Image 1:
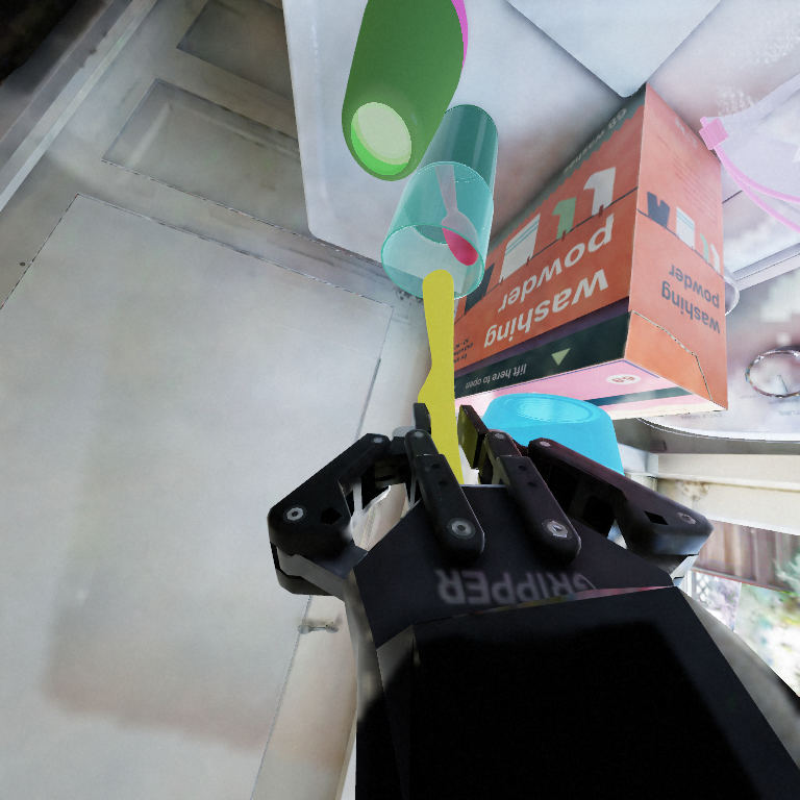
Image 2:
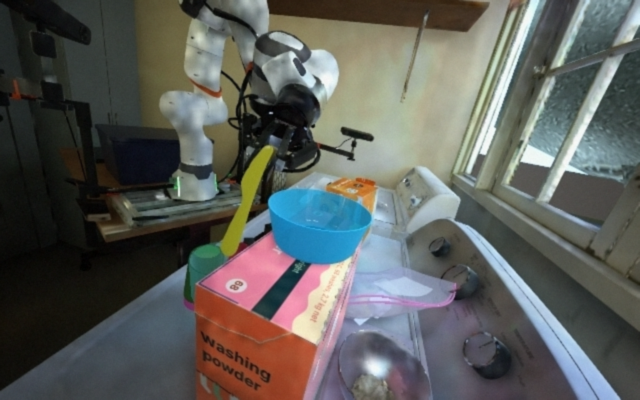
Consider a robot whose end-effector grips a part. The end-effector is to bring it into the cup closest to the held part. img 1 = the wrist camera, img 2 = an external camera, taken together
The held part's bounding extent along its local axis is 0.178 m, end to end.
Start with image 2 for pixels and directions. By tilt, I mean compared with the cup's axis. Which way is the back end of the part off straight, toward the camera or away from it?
Away from the camera, by 6°.
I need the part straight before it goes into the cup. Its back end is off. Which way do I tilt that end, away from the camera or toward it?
Toward the camera.
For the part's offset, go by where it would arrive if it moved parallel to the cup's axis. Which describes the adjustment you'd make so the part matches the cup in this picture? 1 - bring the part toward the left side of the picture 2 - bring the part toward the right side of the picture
1
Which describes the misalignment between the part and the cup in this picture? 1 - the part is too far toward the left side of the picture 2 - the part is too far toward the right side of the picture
2
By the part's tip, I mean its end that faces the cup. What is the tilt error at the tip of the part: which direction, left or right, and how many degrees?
Left, 15°
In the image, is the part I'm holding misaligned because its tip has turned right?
No
